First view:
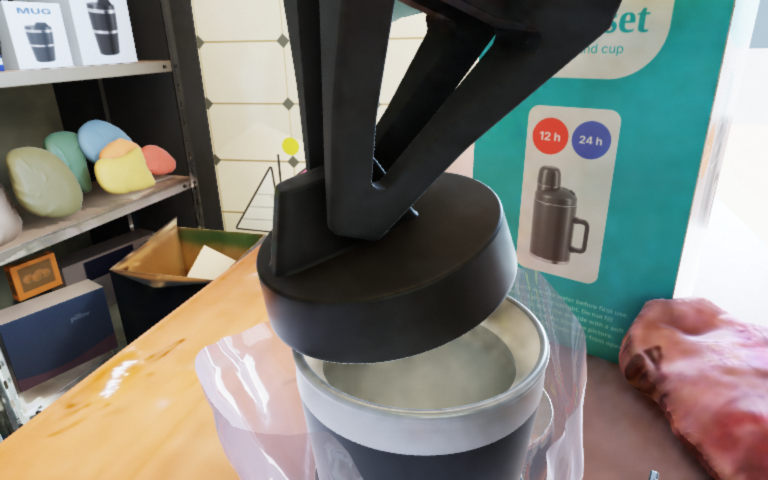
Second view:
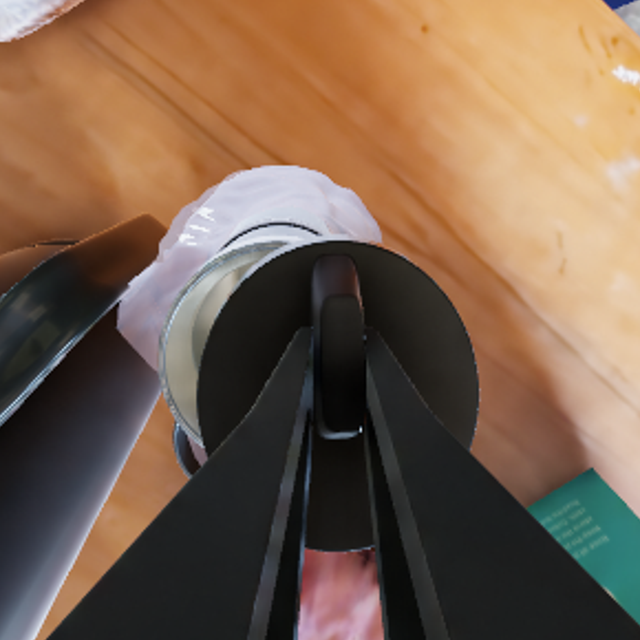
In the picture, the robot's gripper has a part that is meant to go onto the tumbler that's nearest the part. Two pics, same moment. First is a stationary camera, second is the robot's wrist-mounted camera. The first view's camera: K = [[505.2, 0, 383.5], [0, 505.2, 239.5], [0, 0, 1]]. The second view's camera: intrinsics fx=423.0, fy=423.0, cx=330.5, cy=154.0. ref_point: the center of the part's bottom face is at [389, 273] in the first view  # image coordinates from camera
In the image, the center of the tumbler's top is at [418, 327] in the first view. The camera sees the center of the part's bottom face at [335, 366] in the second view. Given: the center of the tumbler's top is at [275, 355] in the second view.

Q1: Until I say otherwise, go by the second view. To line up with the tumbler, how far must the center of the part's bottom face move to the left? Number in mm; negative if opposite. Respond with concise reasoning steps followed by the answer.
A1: Leading end at [335, 366], tumbler at [275, 355]
Gap along the axis ≈ 9.1 mm
Pushed straight on, it lands at [332, 351]
Its miss has a component of 57.6 px to the right
Scale that way ≈ 3.29 px/mm
Offset = 57.6 / 3.29 = 17.5 mm
Answer: +17.5

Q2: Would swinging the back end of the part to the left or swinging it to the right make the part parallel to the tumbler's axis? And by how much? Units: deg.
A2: right, 1°

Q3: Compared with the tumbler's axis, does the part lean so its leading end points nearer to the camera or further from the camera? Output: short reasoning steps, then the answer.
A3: Leading end at [335, 366]
30 mm back along its center line: [345, 402]
If it were straight, that would be at [351, 438]
The difference has a component of 33.6 px nearer to the camera
At about 4.54 px/mm, that's 33.6 / 4.54 = 7.4 mm
Its back end leans asin(7.4 / 30) = 14° that way, so its leading end points further from the camera
Answer: further
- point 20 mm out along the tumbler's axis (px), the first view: [418, 261]
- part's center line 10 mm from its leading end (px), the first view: [381, 245]
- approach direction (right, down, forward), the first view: [0.02, 0.93, 0.37]
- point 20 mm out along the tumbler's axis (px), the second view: [272, 394]
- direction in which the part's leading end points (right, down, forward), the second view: [-0.06, 0.23, 0.97]
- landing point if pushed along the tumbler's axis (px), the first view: [389, 300]
